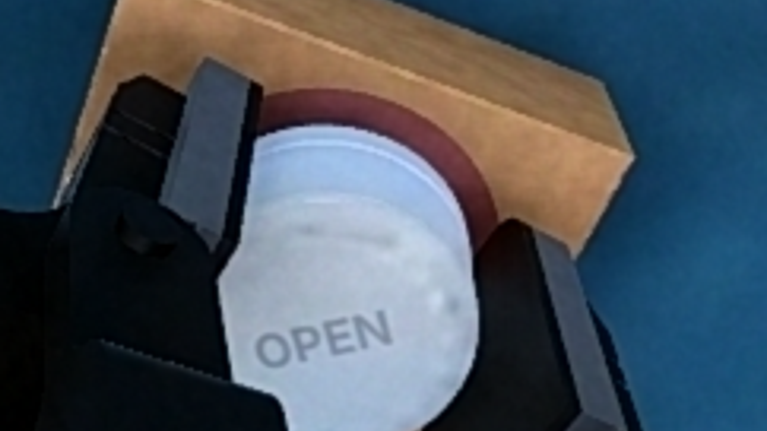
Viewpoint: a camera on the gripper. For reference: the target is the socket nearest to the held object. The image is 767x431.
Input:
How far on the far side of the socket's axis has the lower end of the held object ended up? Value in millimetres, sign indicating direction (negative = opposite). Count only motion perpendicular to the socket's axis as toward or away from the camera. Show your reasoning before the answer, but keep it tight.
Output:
Leading end at (323, 258), socket at (321, 255)
Gap along the axis ≈ 6.0 mm
Pushed straight in, it lands at (324, 232)
Its miss has a component of 22.6 px to the near side
Scale that way ≈ 7.32 px/mm
Offset = 22.6 / 7.32 = 3.1 mm
So: -3.1
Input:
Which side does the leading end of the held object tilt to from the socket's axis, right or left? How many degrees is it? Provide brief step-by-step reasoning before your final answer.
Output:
Leading end at (323, 258)
10 mm back along its center line: (322, 304)
If it were straight, that would be at (321, 304)
The difference has a component of 1.3 px right
At about 9.29 px/mm, that's 1.3 / 9.29 = 0.1 mm
Its rear end leans asin(0.1 / 10) = 1° that way, so its leading end points left
So: left, 1°
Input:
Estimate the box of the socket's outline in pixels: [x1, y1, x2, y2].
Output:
[178, 123, 464, 372]
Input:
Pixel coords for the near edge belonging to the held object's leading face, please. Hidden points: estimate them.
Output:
(328, 124)
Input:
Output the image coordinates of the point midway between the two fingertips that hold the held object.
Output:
(343, 243)
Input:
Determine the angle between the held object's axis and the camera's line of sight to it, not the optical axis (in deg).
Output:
30°
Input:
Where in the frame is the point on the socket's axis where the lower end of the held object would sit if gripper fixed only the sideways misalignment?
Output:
(320, 281)
